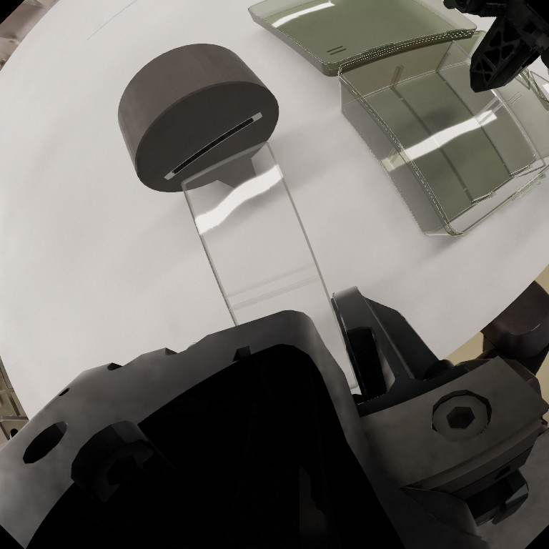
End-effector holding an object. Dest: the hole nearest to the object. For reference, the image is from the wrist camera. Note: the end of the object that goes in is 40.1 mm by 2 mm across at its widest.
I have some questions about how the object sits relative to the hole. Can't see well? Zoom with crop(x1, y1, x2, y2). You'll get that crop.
crop(70, 40, 380, 350)
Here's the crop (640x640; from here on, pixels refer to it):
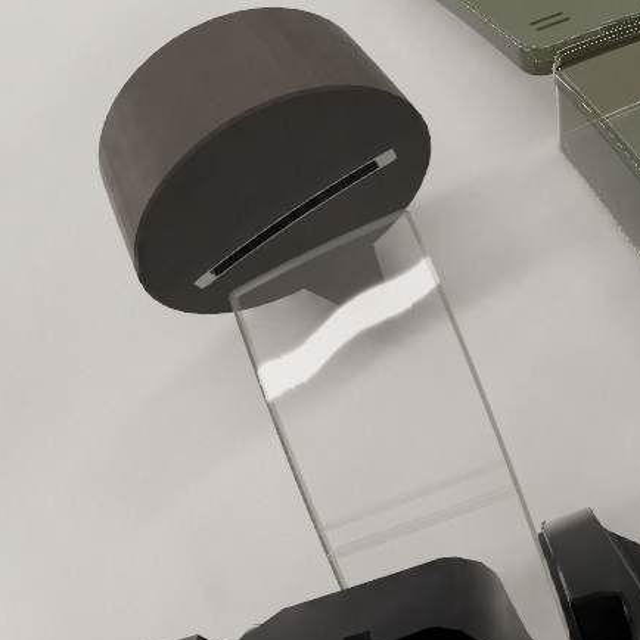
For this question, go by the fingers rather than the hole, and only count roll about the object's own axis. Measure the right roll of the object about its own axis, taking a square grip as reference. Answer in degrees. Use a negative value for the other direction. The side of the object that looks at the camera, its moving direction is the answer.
-1
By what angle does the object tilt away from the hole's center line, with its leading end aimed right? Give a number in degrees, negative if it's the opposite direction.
9
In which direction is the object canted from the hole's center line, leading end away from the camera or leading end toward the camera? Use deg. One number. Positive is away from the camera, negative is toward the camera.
-7
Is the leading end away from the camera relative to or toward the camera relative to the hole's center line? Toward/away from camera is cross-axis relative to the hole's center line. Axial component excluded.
toward
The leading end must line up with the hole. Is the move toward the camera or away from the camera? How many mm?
1.7 mm away
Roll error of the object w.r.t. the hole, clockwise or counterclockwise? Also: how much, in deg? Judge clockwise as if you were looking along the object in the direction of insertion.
1 deg counterclockwise
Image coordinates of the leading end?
[314, 250]
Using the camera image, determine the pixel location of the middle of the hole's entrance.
[291, 217]
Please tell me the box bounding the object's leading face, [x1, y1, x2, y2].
[228, 207, 407, 294]
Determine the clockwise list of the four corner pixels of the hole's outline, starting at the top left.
[208, 272], [375, 159], [379, 167], [217, 277]
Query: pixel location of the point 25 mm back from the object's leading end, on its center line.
[358, 364]
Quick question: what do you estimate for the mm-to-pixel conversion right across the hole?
4.8
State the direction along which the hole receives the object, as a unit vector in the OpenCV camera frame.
[-0.50, -0.87, 0.04]
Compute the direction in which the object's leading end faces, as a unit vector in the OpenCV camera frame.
[-0.36, -0.93, -0.08]
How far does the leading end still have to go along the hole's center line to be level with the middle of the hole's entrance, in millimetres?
11.1 mm
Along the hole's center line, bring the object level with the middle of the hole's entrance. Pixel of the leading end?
[291, 212]
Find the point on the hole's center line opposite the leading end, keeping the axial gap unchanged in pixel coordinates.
[314, 255]
